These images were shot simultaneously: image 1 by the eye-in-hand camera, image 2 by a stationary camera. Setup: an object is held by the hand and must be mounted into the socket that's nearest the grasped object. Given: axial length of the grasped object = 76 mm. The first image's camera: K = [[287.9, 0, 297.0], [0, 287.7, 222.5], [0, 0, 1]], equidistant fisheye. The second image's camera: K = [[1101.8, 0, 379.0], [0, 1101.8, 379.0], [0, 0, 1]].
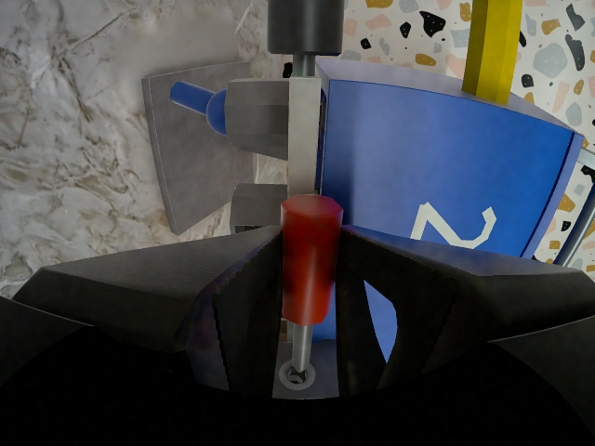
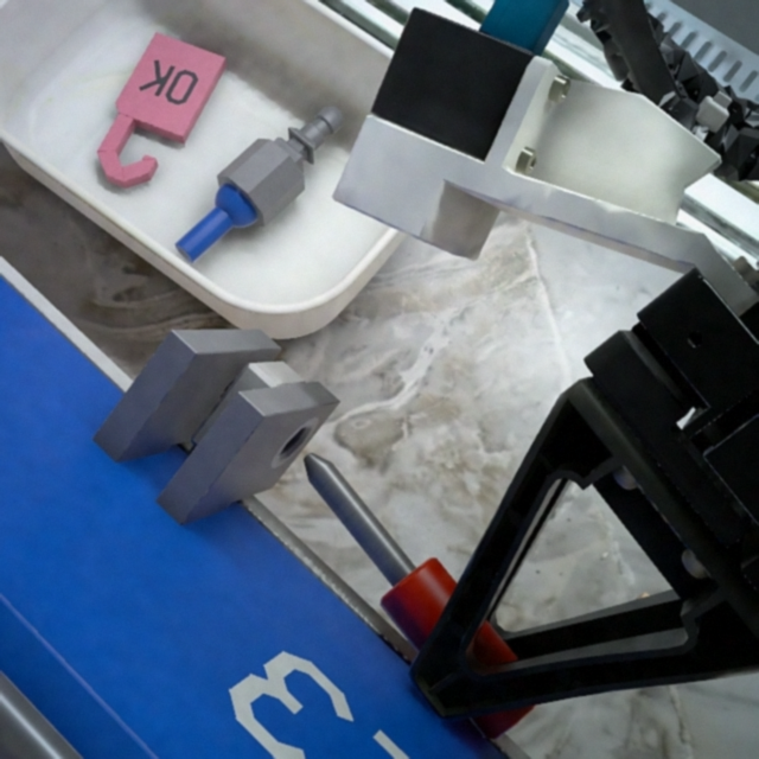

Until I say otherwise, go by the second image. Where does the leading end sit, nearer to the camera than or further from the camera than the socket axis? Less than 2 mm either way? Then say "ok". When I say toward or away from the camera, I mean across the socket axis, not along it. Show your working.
The second image: leading end at [307, 455], socket at [294, 442]
The first image: leading end at [299, 370], socket at [297, 374]
Let g be the gap along the axis, d the offset away from the second image's camera, and s the offset downward in the second image
s ≈ 0.2 mm
In the second image it looks 4.2 mm out along the axis: 0.97 g + 0.23 d = 4.2
In the first image it looks 1.0 mm across the axis (right is positive): -0.96 d + 0.3 s = 1.0
Solving: g = 4.6 mm, d = -1.0 mm
Final answer: ok

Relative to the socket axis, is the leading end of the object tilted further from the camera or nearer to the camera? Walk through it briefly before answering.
If it were straight, the object would be seen about 78° from end-on
It's seen about 80° from end-on
Its rear end leans 80 - 78 = 2° further from the camera, so its leading end points nearer to the camera
Final answer: Nearer

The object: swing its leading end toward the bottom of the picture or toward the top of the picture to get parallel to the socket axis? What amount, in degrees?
Down, 8°
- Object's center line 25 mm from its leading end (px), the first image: [302, 332]
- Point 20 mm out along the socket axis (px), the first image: [298, 352]
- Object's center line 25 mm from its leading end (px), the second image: [373, 538]
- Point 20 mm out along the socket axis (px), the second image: [356, 499]
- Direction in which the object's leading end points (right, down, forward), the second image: [-0.63, -0.76, 0.18]
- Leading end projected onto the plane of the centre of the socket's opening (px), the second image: [293, 442]
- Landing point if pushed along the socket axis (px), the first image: [299, 374]

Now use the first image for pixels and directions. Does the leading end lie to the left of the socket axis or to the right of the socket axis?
Right

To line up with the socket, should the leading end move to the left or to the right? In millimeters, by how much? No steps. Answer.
Left, 1.0 mm
